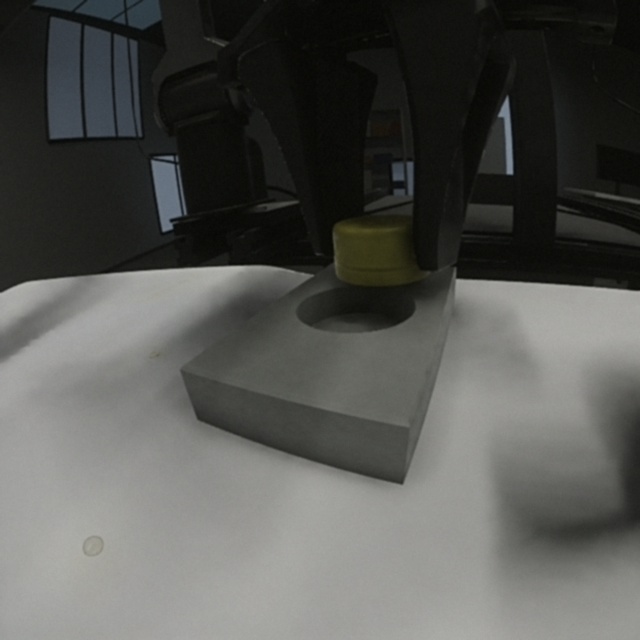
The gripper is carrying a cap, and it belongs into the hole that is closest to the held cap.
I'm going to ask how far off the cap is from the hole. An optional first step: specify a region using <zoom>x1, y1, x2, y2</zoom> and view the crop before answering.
<zoom>230, 100, 500, 370</zoom>
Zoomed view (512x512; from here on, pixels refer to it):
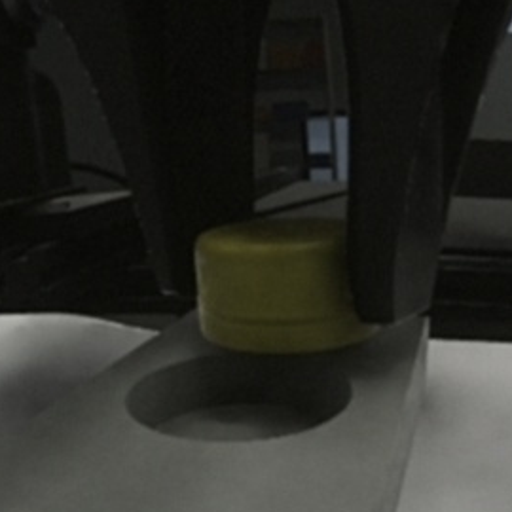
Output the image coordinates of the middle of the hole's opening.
[238, 390]
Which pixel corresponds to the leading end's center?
[291, 322]
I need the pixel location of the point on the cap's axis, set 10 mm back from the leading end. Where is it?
[287, 266]
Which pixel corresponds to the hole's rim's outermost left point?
[127, 393]
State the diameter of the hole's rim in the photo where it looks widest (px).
227
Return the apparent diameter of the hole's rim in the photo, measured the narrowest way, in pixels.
88
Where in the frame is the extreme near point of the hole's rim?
[234, 441]
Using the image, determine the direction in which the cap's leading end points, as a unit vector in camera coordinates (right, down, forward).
[0.12, 0.90, 0.42]
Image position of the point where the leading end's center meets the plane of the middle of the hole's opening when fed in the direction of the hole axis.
[291, 351]
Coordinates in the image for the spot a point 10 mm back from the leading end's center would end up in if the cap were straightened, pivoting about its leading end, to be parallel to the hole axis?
[289, 266]
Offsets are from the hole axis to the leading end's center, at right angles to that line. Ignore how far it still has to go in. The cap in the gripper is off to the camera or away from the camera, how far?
Away from the camera, 17.3 mm.
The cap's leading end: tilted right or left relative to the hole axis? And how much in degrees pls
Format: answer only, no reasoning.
1° right
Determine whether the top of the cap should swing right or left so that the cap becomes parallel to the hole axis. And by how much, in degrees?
1° right
